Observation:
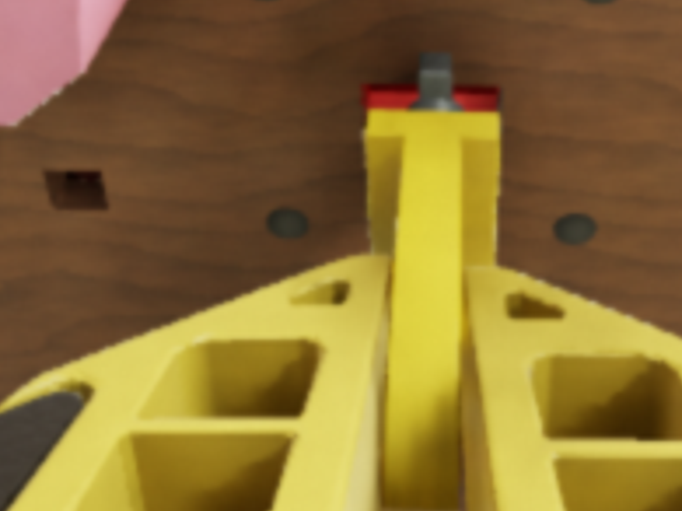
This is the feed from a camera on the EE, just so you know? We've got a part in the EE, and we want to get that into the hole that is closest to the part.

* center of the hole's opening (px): (431, 112)
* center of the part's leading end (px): (436, 101)
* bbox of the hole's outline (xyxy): [360, 84, 503, 140]
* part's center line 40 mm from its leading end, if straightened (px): (433, 387)
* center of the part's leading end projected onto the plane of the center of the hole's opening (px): (436, 96)
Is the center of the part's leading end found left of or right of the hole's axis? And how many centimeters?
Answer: right, 0.1 cm
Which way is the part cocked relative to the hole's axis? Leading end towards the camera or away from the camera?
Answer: towards
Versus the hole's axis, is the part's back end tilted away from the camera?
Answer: yes
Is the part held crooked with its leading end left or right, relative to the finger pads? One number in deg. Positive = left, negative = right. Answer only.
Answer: -1
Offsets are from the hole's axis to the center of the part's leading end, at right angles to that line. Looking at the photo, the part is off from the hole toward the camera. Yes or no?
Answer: Yes
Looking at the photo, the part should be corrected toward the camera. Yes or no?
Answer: No
